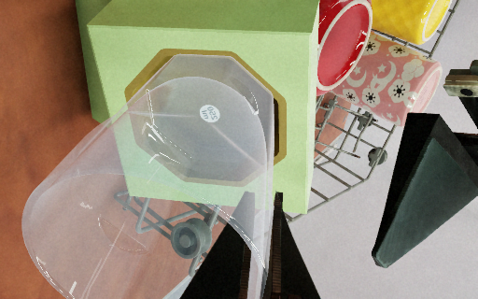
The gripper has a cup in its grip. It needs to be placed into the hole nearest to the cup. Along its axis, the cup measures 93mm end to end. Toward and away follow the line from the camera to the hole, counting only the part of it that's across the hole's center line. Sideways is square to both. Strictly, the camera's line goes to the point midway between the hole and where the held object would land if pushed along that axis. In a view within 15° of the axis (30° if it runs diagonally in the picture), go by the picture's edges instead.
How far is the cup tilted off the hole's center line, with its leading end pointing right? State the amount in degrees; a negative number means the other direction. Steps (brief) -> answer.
Leading end at (210,111)
50 mm back along its center line: (180,181)
If it were straight, that would be at (179,181)
The difference has a component of 0.8 px right
At about 2.56 px/mm, that's 0.8 / 2.56 = 0.3 mm
Its rear end leans asin(0.3 / 50) = 0° that way
=> 0
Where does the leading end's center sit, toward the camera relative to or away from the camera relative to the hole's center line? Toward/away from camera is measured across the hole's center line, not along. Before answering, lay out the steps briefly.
Leading end at (210,111), hole at (205,123)
Gap along the axis ≈ 5.0 mm
Pushed straight in, it lands at (213,105)
Its miss has a component of 19.3 px toward the camera
Scale that way ≈ 1.66 px/mm
Offset = 19.3 / 1.66 = 11.6 mm
=> Toward
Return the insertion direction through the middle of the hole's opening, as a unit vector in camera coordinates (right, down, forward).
[0.20, -0.60, 0.77]
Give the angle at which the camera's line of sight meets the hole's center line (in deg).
38°
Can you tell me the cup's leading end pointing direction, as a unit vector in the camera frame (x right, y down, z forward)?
[0.20, -0.60, 0.77]
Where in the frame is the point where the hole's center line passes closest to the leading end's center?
(203,129)
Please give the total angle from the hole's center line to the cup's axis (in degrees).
0°
